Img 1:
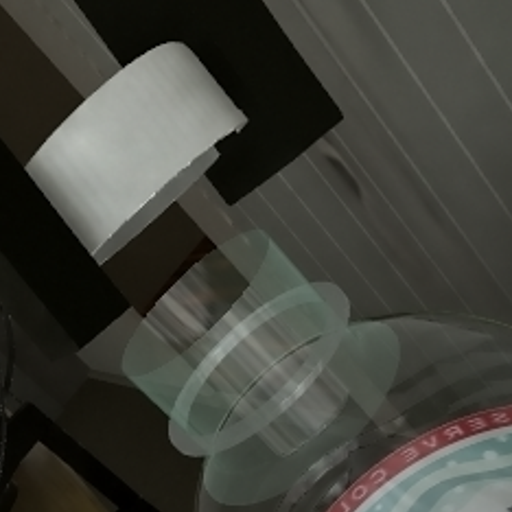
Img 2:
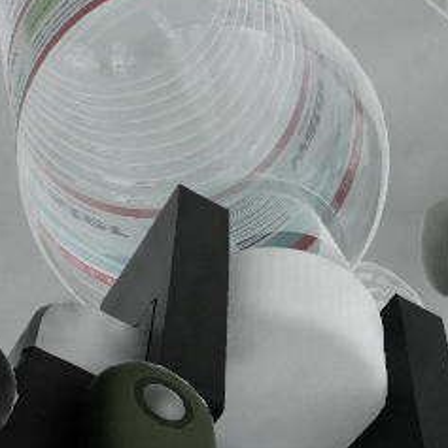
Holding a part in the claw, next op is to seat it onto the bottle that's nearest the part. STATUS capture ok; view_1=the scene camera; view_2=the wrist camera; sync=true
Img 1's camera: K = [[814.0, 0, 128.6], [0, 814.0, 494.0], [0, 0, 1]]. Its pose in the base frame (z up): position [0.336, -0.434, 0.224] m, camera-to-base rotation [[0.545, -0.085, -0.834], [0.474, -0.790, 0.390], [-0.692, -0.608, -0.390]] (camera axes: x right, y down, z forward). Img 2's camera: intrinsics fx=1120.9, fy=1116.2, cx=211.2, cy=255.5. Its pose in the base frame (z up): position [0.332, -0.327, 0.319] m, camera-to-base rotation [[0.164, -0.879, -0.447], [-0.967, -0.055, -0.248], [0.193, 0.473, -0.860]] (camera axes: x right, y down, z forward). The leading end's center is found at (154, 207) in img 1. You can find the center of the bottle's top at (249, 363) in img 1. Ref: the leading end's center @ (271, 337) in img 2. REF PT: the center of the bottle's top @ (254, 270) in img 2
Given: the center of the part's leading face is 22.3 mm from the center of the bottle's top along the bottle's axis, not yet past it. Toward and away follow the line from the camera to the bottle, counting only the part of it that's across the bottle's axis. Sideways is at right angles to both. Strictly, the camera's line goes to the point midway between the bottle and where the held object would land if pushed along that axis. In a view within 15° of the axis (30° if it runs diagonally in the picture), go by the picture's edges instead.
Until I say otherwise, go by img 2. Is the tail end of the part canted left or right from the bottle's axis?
Left
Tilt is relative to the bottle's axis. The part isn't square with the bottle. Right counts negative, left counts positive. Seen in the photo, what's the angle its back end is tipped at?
15.5°
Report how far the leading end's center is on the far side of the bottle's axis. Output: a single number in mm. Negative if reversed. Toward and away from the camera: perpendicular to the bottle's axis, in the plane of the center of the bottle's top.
-4
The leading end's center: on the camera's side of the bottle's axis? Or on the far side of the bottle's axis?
Camera's side
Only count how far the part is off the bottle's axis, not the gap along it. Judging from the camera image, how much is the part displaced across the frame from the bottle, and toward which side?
2 mm toward the left
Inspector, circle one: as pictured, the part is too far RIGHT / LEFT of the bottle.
Left
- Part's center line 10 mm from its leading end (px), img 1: (98, 137)
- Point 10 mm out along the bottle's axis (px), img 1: (197, 308)
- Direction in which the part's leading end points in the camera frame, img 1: [0.65, 0.74, 0.16]
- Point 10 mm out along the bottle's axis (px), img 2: (270, 305)
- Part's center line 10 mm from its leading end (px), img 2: (270, 392)
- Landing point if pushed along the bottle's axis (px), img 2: (233, 253)
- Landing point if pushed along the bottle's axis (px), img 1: (274, 338)
